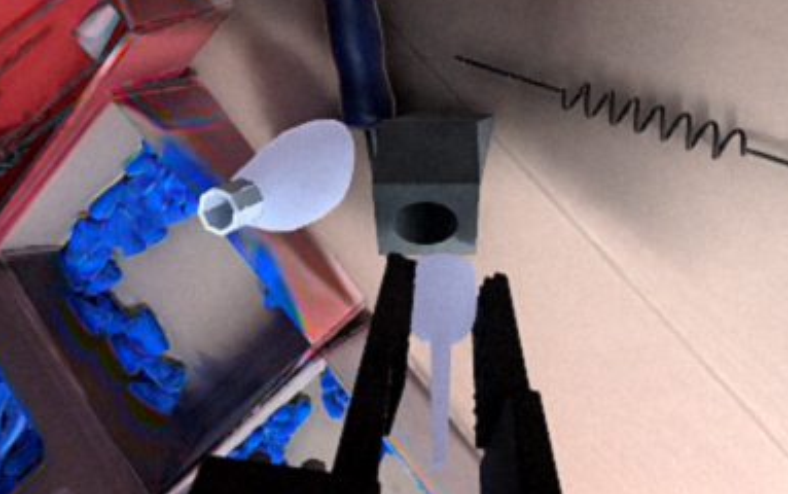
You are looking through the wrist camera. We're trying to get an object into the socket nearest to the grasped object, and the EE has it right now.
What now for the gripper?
Move the object 5.0 mm left and 2.1 mm farther from the camera. Then slide it straight in.
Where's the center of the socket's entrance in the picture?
[425, 224]
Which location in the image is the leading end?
[442, 275]
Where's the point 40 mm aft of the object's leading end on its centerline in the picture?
[439, 438]
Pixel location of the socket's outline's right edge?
[458, 224]
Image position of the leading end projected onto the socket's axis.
[423, 279]
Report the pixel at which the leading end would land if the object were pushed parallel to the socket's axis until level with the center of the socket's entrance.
[442, 219]
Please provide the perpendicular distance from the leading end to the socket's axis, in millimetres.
5.4 mm
